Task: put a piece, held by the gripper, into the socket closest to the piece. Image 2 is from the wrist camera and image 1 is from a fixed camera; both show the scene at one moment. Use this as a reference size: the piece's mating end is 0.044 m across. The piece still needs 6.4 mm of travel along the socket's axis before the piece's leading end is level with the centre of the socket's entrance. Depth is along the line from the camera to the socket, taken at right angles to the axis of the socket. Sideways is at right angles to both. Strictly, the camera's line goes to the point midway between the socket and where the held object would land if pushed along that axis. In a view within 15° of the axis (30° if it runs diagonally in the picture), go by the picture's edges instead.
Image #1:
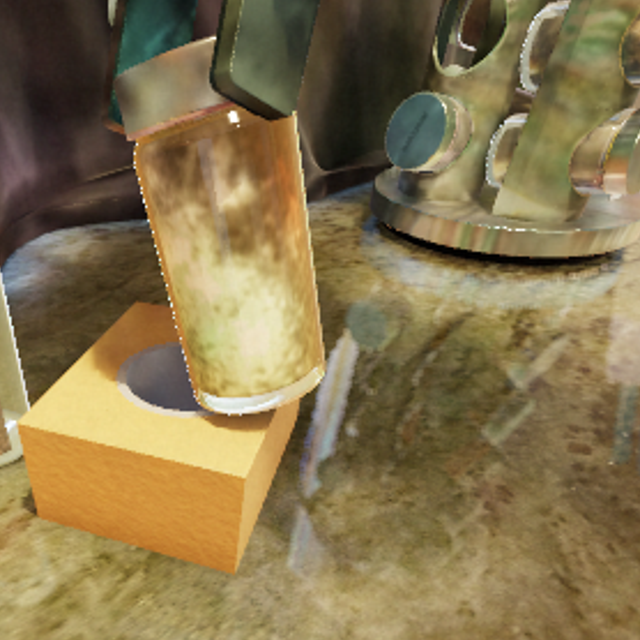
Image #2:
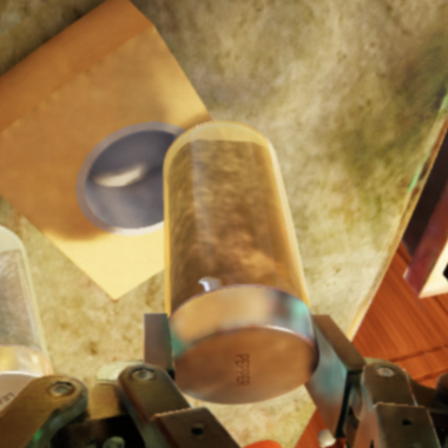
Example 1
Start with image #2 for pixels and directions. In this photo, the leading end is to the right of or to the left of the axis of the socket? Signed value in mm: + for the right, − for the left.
29
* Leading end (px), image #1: (259, 386)
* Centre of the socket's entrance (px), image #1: (188, 375)
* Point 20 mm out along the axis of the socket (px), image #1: (188, 324)
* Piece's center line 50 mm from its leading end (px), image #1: (229, 228)
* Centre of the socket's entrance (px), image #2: (143, 182)
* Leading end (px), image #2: (220, 164)
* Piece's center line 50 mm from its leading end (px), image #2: (231, 260)
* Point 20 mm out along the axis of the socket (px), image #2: (158, 212)
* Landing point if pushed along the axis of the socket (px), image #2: (214, 155)
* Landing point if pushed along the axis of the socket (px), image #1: (257, 402)
